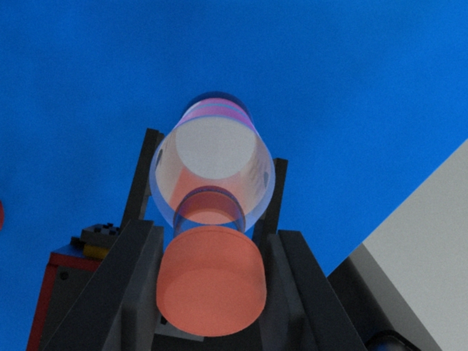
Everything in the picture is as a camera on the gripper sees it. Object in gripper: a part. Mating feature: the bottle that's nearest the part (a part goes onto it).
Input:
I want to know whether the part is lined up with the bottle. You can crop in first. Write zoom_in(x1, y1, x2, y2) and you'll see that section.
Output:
zoom_in(120, 110, 350, 340)
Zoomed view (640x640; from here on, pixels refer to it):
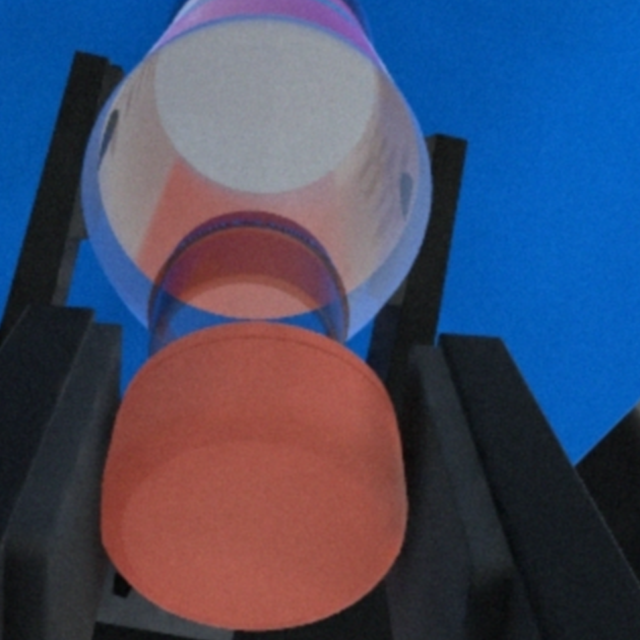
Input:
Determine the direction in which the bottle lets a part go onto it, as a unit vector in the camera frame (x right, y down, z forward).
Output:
[-0.04, -0.31, 0.95]
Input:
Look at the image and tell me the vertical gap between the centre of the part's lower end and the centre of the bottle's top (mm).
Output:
23 mm
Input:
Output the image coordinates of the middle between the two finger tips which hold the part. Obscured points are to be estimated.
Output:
[257, 447]
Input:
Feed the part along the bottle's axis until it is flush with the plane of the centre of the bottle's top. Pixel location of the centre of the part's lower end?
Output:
[261, 332]
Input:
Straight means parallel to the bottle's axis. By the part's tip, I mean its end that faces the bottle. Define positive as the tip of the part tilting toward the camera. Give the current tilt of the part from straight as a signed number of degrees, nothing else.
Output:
11.3
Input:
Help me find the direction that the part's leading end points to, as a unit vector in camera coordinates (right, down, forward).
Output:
[-0.01, -0.49, 0.87]
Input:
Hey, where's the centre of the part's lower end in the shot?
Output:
[257, 428]
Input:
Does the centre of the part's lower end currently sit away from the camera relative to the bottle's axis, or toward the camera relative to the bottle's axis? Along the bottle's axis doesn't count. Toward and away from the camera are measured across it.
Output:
Toward
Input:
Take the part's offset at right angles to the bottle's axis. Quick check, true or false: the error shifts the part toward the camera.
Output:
True
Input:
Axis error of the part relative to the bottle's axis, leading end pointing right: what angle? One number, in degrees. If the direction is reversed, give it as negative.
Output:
0.8
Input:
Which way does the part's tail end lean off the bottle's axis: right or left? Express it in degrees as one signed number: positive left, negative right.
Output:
0.8
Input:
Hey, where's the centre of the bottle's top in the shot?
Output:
[245, 363]
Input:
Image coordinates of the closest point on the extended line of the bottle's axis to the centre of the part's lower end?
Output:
[239, 464]
